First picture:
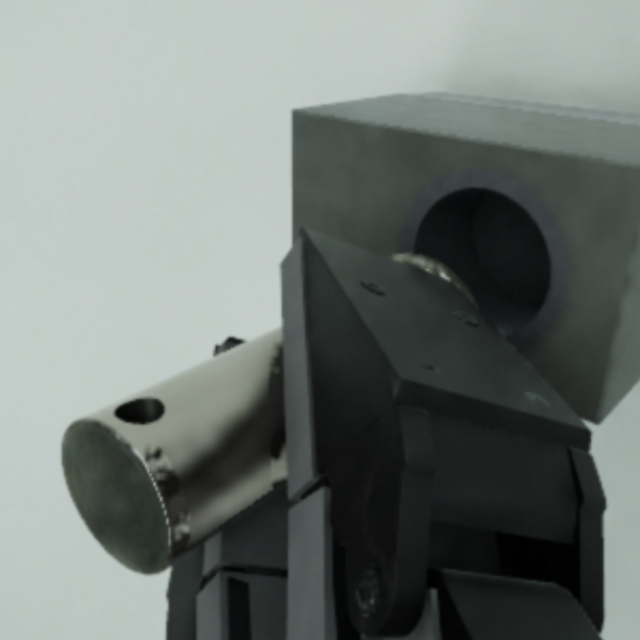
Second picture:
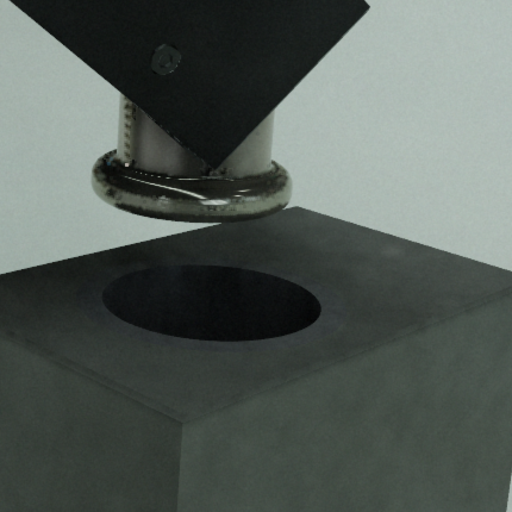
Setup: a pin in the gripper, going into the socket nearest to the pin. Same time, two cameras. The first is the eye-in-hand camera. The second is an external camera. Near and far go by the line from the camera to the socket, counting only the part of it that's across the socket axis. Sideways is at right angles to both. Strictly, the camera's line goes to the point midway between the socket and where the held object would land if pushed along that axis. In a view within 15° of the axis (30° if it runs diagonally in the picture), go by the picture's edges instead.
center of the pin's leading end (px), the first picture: [421, 323]
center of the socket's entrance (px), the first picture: [478, 265]
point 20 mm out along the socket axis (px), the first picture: [416, 297]
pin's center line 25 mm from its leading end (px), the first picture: [332, 374]
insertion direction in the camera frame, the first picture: [0.59, -0.34, 0.73]
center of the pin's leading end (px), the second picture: [191, 198]
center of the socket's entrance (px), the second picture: [212, 299]
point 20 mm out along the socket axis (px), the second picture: [223, 141]
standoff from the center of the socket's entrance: 10.2 mm
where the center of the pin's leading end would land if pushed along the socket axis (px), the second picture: [186, 272]
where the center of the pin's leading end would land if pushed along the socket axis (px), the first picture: [451, 306]
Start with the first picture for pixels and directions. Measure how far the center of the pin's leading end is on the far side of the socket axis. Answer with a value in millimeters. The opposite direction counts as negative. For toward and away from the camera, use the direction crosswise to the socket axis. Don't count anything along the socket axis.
9.4
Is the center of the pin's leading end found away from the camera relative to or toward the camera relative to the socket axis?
away
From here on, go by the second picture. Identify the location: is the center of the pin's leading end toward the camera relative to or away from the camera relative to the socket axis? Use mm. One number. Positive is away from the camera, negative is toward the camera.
9.7
